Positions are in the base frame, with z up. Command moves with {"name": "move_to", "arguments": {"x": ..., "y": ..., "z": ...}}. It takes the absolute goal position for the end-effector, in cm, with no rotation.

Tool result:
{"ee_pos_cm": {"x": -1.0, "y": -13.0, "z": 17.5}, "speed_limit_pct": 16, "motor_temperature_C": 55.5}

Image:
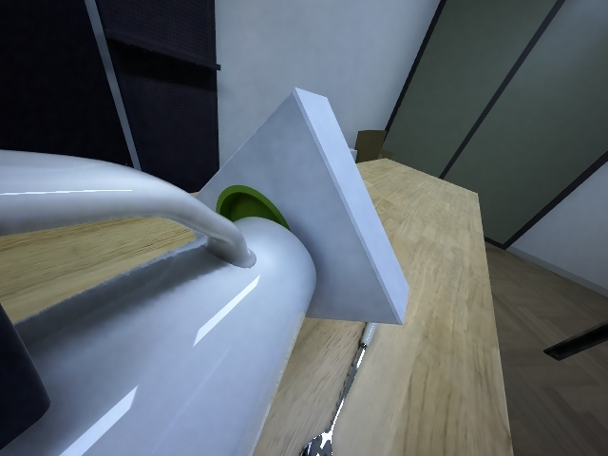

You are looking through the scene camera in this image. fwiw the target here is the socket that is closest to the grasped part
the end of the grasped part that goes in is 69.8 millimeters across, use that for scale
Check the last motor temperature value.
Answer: 55.5 C
